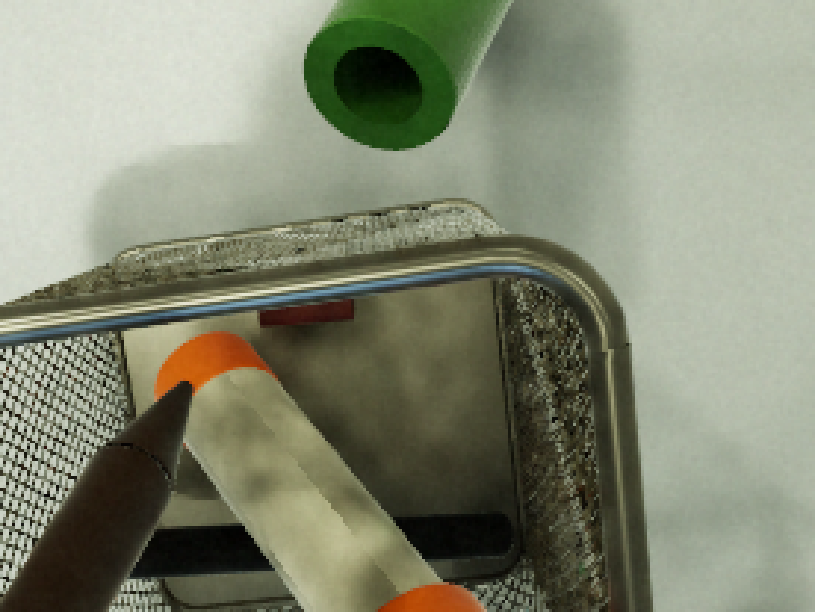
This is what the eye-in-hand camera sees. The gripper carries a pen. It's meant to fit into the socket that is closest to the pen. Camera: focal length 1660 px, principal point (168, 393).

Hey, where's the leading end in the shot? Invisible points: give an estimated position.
(186, 386)
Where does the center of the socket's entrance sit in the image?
(377, 86)
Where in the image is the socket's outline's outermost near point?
(396, 53)
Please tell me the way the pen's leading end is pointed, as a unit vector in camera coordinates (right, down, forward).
[0.38, -0.63, 0.68]
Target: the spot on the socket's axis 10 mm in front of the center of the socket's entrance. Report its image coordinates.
(353, 130)
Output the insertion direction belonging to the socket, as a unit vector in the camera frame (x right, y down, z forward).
[0.41, -0.69, 0.59]
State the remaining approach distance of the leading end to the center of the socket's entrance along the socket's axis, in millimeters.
56.0 mm
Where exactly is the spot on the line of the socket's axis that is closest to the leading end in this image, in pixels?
(219, 366)
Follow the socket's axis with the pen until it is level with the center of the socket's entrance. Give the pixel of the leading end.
(345, 109)
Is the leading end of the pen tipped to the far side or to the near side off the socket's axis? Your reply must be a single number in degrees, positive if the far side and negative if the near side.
6
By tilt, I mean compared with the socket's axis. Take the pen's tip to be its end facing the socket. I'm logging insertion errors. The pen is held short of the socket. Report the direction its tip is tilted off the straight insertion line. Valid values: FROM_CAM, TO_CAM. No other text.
FROM_CAM
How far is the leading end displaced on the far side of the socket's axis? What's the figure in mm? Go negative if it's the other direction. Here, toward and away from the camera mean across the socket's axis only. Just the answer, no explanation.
6.6
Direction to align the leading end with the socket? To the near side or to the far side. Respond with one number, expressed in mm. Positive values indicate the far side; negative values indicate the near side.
-6.6
